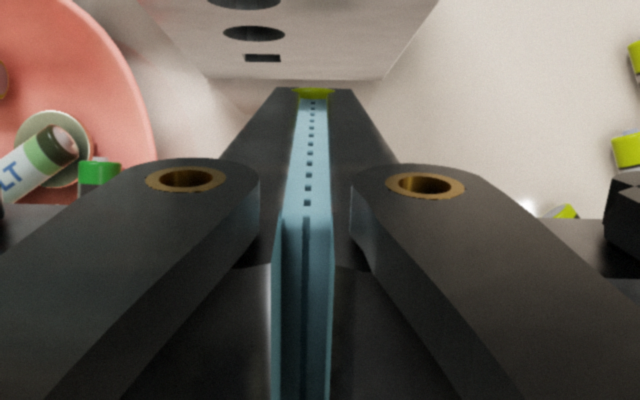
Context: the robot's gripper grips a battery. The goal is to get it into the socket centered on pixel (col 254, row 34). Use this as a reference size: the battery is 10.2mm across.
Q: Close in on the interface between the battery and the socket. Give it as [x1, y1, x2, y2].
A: [120, 0, 420, 300]
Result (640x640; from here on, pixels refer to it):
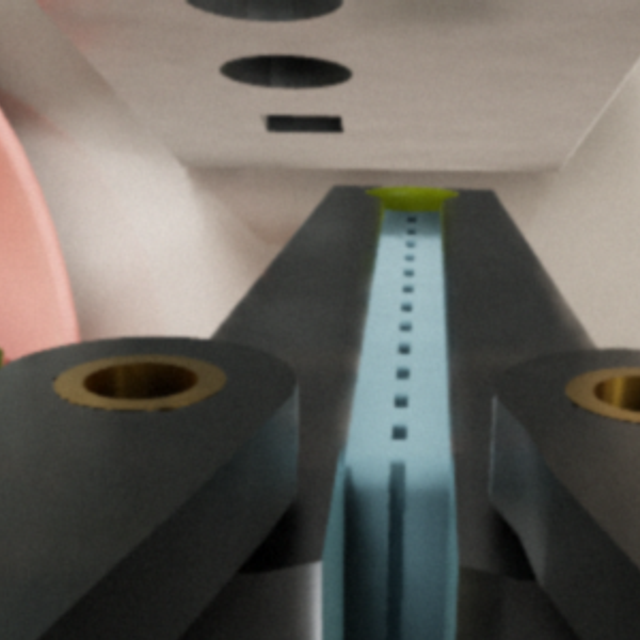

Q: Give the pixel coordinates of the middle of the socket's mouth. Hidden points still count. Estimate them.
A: (286, 72)

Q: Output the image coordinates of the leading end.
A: (411, 195)

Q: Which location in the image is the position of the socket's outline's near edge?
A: (283, 55)

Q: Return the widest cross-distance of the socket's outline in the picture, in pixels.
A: 133

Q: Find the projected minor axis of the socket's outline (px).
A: 33

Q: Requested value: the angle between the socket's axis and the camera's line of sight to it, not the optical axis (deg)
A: 76

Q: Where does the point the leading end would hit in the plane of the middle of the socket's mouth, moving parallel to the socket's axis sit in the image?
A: (412, 62)

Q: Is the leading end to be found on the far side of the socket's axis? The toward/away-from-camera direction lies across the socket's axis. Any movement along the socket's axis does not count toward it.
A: No

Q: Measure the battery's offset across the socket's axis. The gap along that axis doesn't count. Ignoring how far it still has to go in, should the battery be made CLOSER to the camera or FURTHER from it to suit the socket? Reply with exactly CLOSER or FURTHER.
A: FURTHER

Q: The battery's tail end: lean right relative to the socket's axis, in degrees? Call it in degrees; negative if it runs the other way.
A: 0
